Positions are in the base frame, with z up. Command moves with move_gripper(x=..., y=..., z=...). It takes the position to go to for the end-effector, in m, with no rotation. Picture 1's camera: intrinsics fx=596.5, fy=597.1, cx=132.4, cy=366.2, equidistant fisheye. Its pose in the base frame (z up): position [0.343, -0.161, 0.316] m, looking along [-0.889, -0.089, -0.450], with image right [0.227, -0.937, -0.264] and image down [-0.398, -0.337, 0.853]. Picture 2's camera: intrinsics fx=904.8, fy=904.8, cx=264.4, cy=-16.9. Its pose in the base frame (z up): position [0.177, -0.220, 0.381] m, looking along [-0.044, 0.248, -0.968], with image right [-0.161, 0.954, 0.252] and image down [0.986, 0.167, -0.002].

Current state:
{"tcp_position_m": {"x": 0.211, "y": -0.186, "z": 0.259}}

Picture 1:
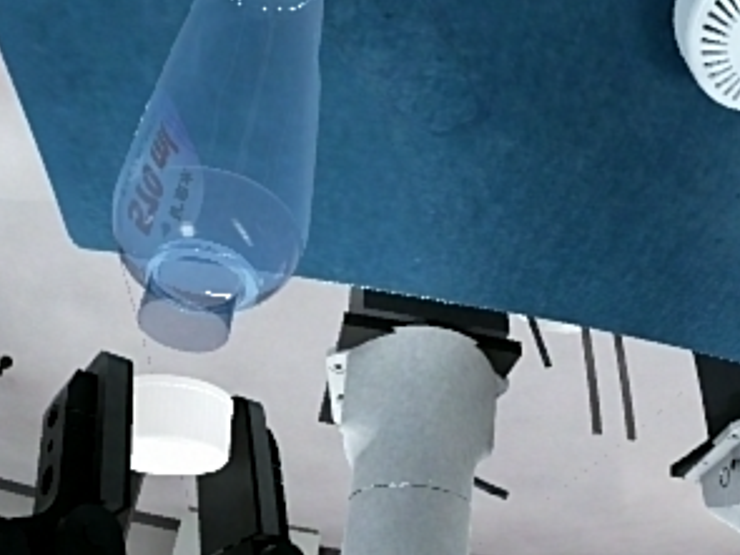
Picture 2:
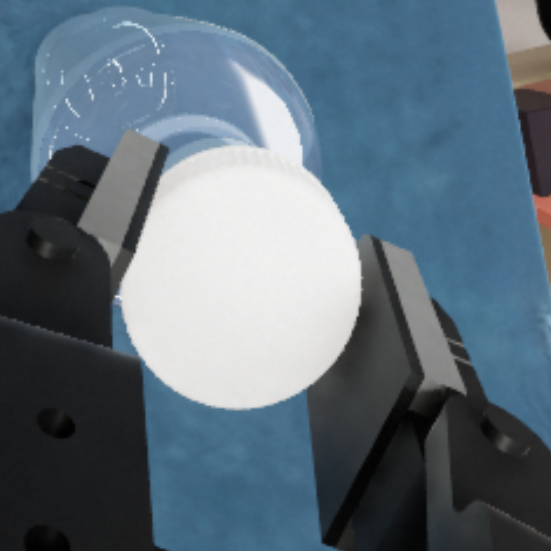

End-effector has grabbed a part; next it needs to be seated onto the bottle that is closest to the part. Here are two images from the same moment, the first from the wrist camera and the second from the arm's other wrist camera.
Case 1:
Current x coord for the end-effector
0.211 m

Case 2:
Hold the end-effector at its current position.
move_gripper(x=0.211, y=-0.186, z=0.259)

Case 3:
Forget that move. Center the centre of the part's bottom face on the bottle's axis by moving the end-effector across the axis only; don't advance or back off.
move_gripper(x=0.211, y=-0.186, z=0.259)
